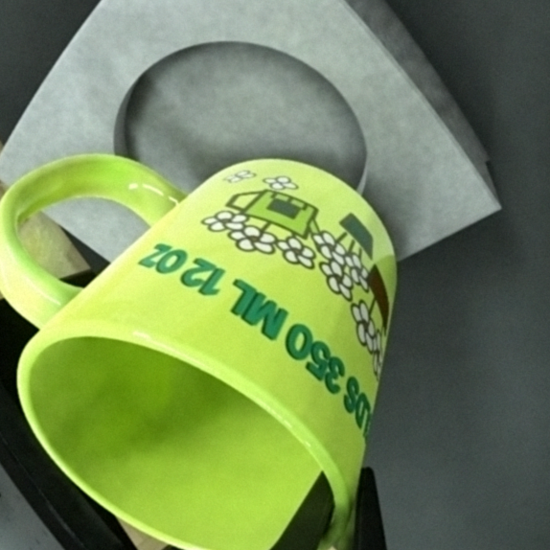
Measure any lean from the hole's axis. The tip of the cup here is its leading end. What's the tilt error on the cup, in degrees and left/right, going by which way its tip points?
12° right
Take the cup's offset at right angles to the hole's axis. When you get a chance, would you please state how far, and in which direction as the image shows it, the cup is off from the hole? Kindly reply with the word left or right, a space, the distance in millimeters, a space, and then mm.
right 25.5 mm
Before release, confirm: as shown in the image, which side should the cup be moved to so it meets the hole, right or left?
Left
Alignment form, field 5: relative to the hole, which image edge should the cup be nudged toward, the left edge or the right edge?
Left edge
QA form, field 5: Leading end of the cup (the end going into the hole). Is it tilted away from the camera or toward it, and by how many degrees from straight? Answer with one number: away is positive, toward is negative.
10°
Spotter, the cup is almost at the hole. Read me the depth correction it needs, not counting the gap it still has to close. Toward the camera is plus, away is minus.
+30.7 mm
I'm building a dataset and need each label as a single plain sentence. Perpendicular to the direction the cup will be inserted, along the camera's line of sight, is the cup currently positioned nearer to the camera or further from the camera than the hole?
It is positioned further from the camera.
